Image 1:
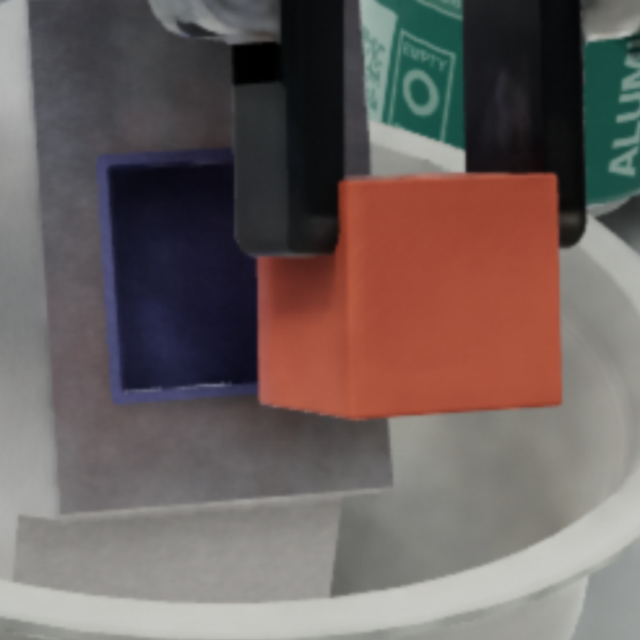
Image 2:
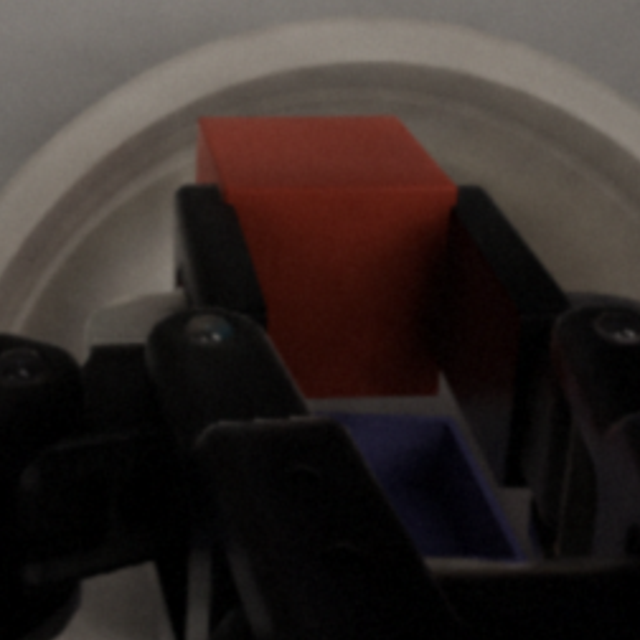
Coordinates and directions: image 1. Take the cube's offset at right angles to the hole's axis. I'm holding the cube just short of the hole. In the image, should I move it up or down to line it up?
up

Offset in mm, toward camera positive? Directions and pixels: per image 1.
-13 mm

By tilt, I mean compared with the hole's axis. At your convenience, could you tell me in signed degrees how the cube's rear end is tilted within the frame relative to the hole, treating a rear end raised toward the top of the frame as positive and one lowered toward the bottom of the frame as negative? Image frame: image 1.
-5.7°

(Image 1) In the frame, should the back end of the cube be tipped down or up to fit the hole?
up

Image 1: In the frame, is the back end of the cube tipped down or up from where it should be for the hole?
down

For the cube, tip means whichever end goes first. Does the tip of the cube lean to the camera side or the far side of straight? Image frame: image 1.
It leans to the camera side, by 4.3°.

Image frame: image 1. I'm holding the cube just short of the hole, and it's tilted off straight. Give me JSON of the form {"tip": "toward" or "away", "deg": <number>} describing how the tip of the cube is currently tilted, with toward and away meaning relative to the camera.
{"tip": "toward", "deg": 4.3}
